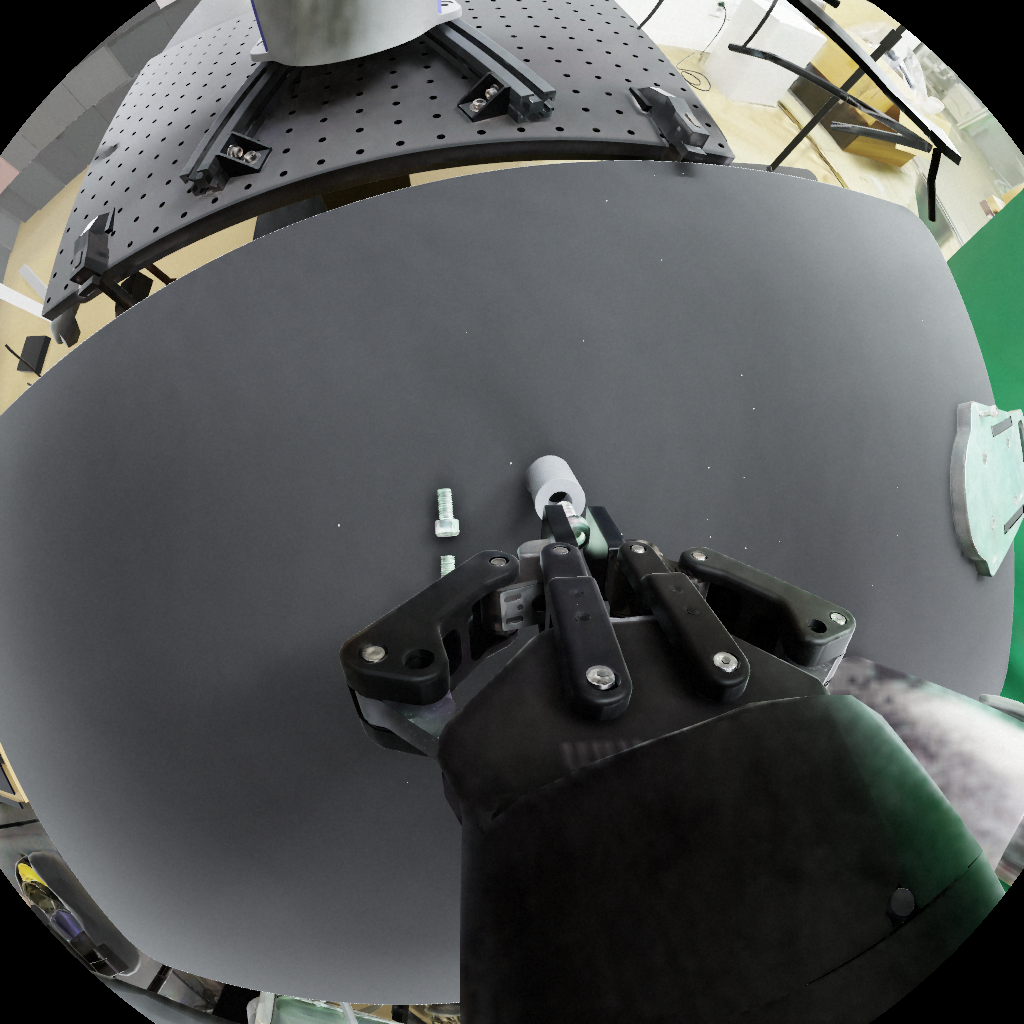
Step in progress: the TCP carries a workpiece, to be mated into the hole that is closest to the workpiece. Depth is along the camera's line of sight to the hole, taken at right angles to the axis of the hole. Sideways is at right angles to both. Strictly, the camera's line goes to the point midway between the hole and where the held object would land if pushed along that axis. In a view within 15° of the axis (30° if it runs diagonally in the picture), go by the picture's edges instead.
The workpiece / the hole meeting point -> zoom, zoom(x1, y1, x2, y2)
zoom(510, 450, 610, 550)
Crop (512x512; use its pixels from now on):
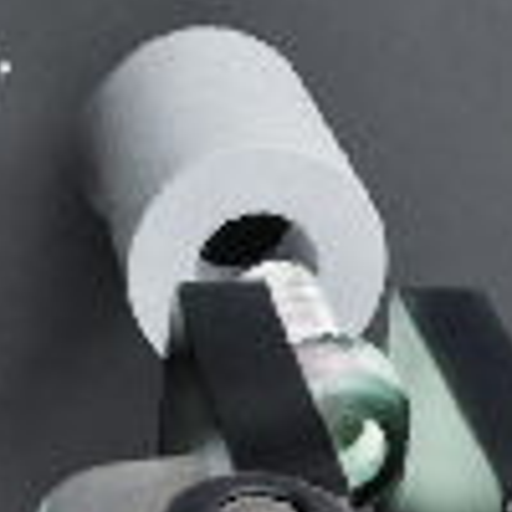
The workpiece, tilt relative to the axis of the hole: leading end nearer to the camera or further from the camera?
Nearer
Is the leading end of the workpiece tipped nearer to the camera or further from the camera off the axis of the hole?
Nearer
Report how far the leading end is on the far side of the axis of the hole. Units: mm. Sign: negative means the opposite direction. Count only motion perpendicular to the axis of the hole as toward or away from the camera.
2.5
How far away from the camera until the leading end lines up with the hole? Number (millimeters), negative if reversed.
-2.5
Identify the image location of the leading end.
[274, 301]
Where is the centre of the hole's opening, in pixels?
[257, 271]
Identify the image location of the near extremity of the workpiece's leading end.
[259, 265]
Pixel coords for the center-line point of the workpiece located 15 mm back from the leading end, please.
[315, 391]
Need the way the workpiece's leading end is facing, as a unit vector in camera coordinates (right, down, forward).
[-0.11, -0.47, 0.88]
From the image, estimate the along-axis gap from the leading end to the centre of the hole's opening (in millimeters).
1.5 mm
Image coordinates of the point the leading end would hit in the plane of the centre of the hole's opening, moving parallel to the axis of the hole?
[271, 294]
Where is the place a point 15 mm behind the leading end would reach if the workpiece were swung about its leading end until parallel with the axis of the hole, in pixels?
[304, 376]
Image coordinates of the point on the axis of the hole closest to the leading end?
[260, 278]
